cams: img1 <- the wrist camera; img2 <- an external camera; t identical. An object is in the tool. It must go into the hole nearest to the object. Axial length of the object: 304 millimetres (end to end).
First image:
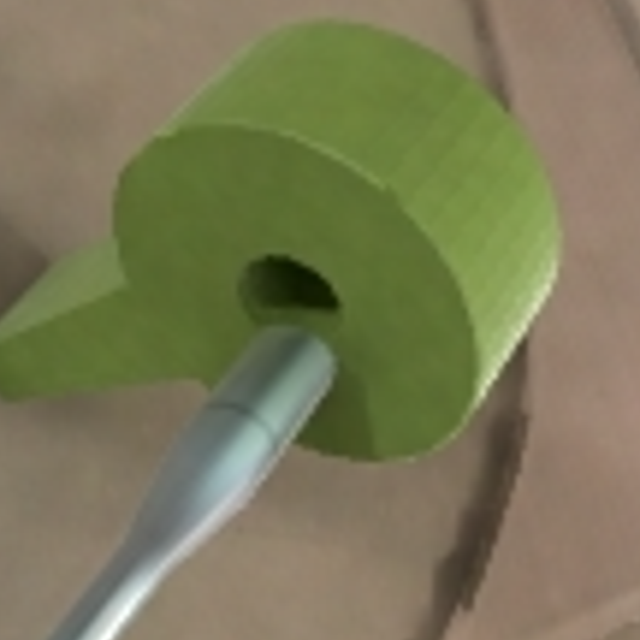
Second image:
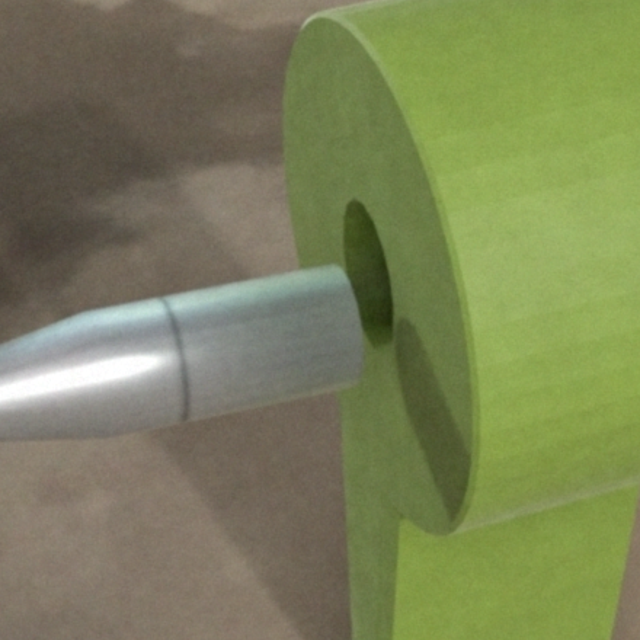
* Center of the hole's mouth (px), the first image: (288, 302)
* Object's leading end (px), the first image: (294, 358)
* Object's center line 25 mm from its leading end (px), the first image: (217, 457)
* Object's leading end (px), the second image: (345, 325)
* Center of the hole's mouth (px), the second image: (367, 276)
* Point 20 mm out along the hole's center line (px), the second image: (208, 314)
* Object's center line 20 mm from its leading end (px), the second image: (180, 362)
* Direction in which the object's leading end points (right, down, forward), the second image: [0.95, -0.21, 0.24]
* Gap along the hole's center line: 5.4 mm
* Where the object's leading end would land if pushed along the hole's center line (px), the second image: (388, 314)
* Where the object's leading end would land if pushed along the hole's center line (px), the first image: (309, 338)
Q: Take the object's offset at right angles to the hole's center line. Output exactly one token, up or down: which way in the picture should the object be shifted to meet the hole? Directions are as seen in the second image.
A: up
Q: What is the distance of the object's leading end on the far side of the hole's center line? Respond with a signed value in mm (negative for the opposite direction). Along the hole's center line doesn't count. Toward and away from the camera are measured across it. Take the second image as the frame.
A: -4.8
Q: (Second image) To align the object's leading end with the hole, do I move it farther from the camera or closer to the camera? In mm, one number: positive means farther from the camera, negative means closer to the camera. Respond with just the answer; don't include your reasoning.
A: +4.8
